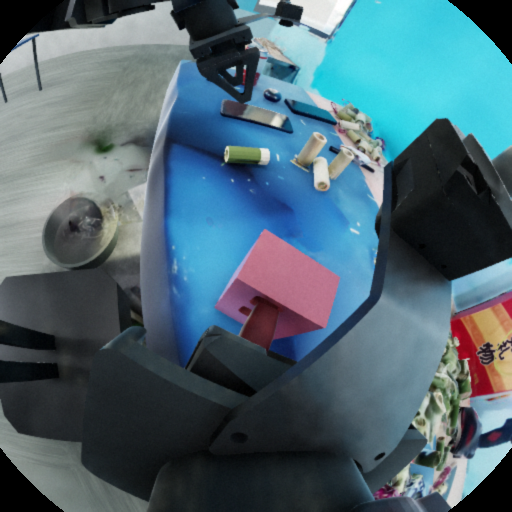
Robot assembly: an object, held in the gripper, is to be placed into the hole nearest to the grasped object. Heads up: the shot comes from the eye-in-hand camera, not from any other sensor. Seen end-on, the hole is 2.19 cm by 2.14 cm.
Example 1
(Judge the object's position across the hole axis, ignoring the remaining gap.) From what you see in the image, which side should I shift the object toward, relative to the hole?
The left

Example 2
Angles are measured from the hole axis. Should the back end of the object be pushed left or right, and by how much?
Left, 3°

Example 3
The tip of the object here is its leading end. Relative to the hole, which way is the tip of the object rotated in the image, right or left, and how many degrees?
Left, 3 degrees
